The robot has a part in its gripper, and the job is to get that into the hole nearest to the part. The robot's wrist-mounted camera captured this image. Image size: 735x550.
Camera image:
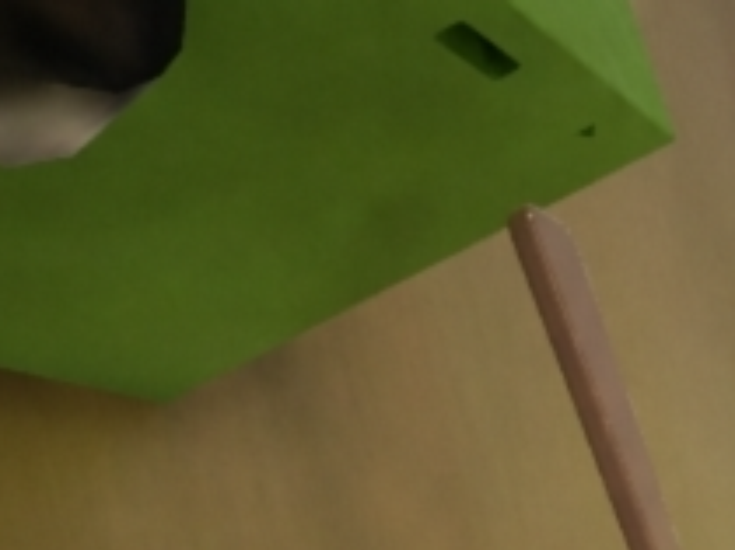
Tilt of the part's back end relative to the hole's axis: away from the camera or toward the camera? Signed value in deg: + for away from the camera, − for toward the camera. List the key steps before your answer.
If it were straight, the part would be seen about 68° from end-on
It's seen about 69° from end-on
Its back end leans 69 - 68 = 1° away from the camera, so its leading end points toward the camera
=> +1
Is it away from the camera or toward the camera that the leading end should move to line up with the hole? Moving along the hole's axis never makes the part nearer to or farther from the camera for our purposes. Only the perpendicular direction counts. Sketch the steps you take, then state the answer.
Leading end at (535, 216), hole at (478, 52)
Gap along the axis ≈ 14.9 mm
Pushed straight in, it lands at (482, 69)
Its miss has a component of 17.7 px away from the camera
Scale that way ≈ 5.35 px/mm
Offset = 17.7 / 5.35 = 3.3 mm
=> Toward
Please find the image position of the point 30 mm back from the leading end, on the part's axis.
(638, 500)
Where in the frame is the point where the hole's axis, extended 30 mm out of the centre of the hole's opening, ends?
(586, 350)
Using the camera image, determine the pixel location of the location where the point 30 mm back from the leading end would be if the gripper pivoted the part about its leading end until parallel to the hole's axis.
(638, 500)
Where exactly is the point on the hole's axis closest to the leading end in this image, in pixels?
(533, 202)
